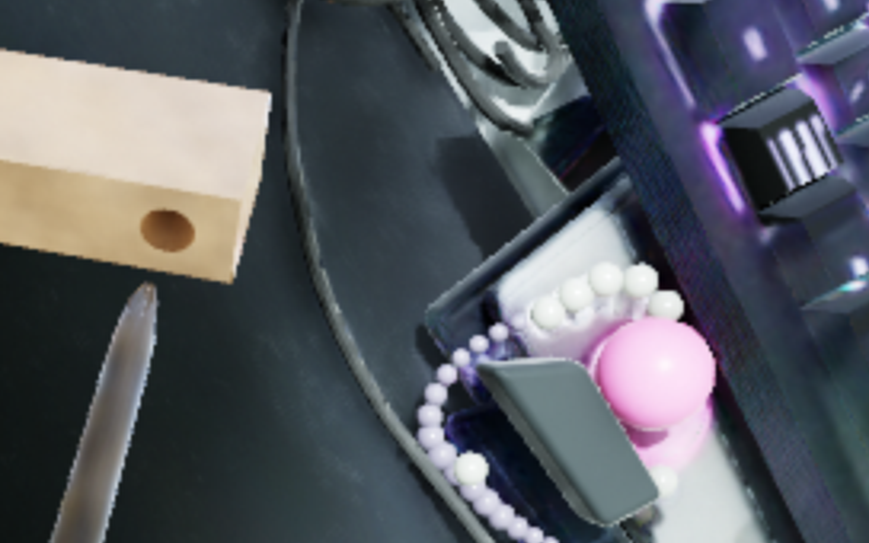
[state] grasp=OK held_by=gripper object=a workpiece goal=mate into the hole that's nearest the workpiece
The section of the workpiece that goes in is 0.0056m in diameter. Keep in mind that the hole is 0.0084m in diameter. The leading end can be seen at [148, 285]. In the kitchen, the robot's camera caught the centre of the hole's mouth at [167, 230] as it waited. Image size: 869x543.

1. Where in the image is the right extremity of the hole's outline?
[194, 238]
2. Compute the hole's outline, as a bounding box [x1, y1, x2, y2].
[139, 209, 195, 252]
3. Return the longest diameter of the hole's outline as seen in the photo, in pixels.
57
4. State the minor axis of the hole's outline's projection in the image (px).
41
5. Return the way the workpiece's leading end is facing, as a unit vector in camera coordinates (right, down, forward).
[0.21, -0.62, 0.76]
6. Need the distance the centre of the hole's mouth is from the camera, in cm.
28.9 cm
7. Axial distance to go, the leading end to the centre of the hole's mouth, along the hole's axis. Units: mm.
13 mm
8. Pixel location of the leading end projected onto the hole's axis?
[149, 290]
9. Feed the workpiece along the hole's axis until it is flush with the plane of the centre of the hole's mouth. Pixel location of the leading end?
[166, 226]
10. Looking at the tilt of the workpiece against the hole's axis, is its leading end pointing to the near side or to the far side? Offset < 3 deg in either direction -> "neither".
far side
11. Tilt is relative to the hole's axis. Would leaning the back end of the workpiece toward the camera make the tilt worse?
Yes
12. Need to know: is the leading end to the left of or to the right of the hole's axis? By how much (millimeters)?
0 mm
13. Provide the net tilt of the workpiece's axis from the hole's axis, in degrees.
12
